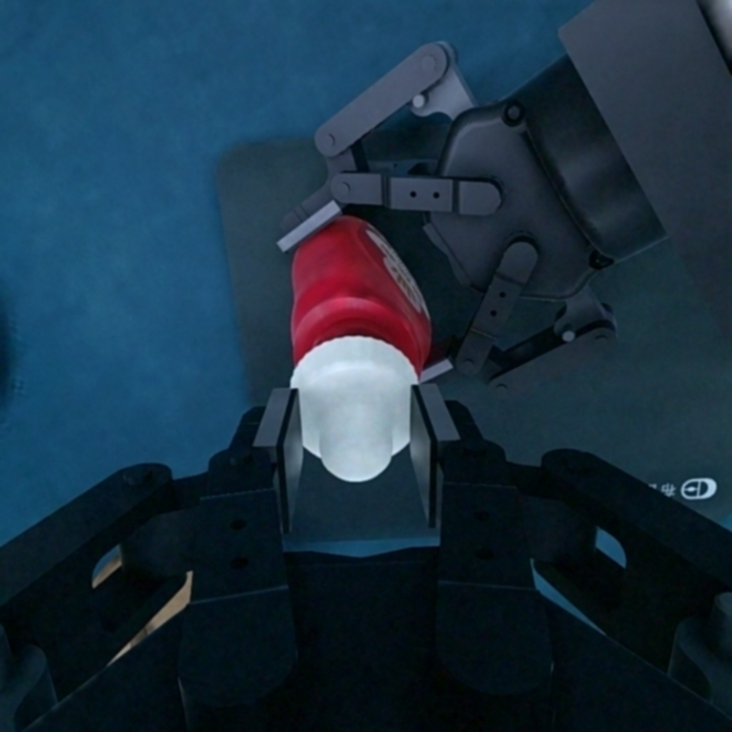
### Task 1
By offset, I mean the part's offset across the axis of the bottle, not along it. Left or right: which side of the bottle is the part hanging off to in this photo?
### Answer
right
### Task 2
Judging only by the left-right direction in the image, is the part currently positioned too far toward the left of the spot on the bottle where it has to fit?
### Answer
No
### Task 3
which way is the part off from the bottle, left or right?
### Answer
right
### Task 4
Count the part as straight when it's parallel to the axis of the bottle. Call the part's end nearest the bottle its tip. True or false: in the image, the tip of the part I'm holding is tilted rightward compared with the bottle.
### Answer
False
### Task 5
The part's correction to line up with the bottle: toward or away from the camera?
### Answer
Toward
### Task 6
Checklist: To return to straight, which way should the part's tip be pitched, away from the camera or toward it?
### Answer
The tip should be pitched 14° away from the camera.
